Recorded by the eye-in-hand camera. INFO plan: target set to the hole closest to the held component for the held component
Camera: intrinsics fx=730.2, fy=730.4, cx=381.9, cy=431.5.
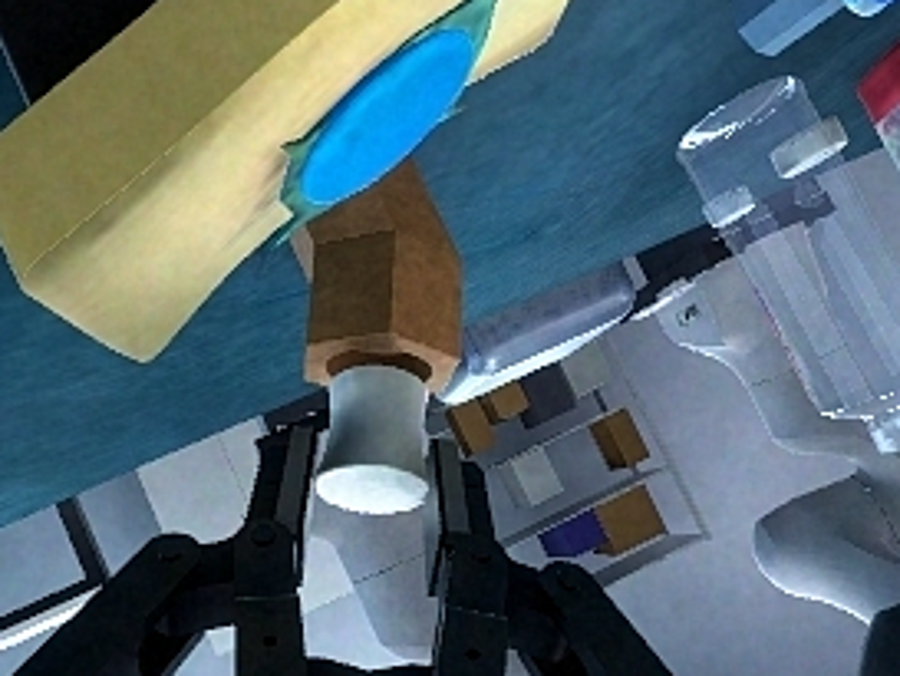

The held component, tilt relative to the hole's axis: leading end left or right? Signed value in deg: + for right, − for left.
+1

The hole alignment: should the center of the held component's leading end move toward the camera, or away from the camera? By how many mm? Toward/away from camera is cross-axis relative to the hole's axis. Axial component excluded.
Hard to tell from this view: somewhere between 3.0 mm away and 14.0 mm away. I'd look again from closer, or from another side.

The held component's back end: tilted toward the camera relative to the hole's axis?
Yes

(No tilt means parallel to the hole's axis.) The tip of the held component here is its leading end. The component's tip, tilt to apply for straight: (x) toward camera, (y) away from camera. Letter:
x

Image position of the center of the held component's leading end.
(378, 393)

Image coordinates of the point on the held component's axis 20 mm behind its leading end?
(374, 455)

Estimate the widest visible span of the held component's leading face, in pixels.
99 px

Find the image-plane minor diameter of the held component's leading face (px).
52 px

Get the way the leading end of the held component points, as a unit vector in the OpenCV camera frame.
[0.05, -0.88, 0.48]

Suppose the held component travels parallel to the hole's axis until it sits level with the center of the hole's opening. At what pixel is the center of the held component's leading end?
(380, 363)
